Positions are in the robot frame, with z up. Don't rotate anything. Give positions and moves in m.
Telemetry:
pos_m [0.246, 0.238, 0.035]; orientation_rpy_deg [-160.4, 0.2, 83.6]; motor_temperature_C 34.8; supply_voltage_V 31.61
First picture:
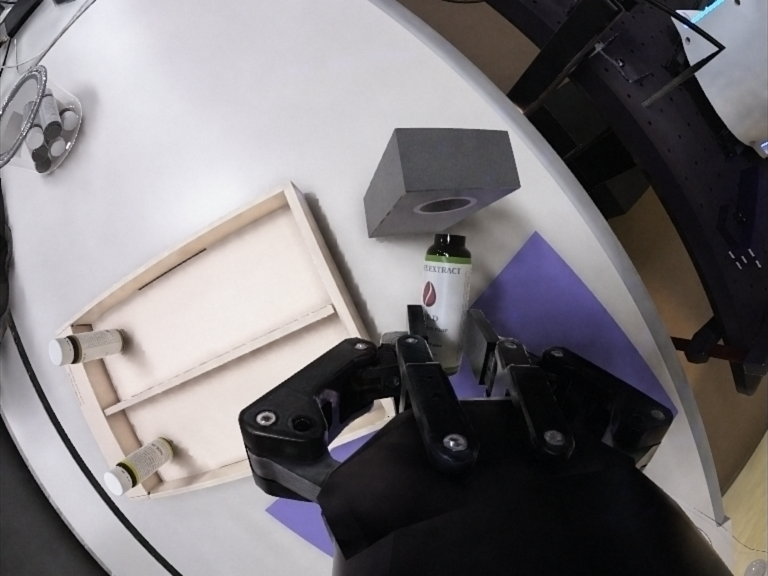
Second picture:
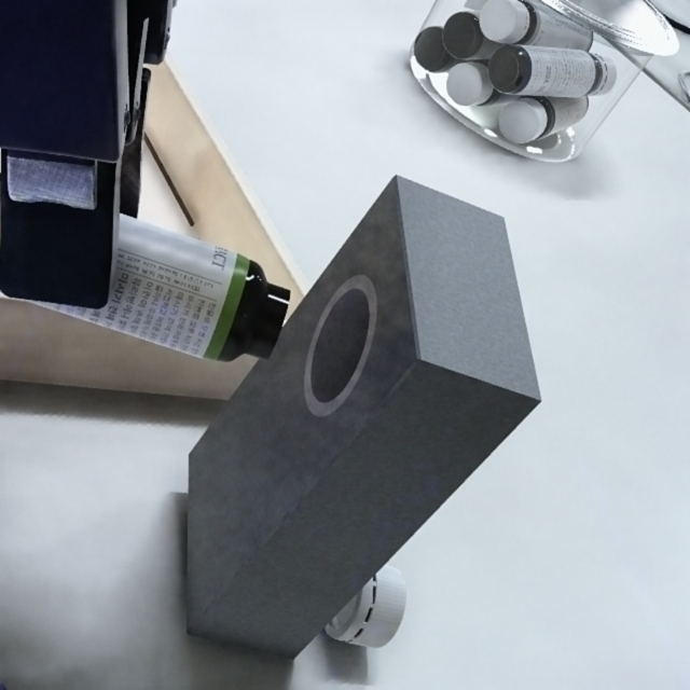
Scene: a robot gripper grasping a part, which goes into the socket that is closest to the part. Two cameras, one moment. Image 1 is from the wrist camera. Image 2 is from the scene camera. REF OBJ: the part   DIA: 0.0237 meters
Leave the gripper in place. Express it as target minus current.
[0.000, 0.000, 0.000]
